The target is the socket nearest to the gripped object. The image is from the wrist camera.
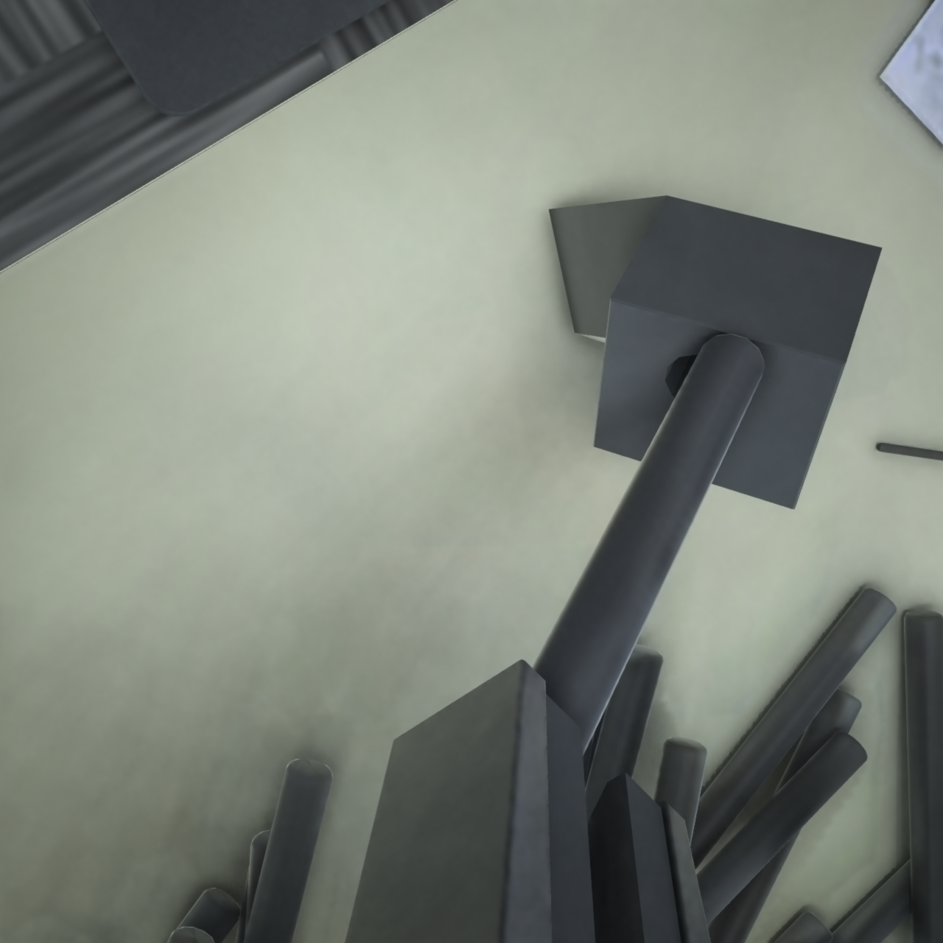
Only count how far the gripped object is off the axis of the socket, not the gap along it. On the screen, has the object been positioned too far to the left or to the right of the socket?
It has been positioned too far to the right.
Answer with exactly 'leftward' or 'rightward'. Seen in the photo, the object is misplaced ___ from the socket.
rightward
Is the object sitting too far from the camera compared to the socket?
No
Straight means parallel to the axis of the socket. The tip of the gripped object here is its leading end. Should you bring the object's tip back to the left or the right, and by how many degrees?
The left, 3°
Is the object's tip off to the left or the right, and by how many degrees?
The right, 3°
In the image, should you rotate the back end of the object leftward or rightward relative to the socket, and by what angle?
Rightward, 3°
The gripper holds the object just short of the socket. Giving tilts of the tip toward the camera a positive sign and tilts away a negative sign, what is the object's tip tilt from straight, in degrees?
+2°
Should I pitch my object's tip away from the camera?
Yes.
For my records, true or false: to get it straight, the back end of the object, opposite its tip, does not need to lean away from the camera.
True
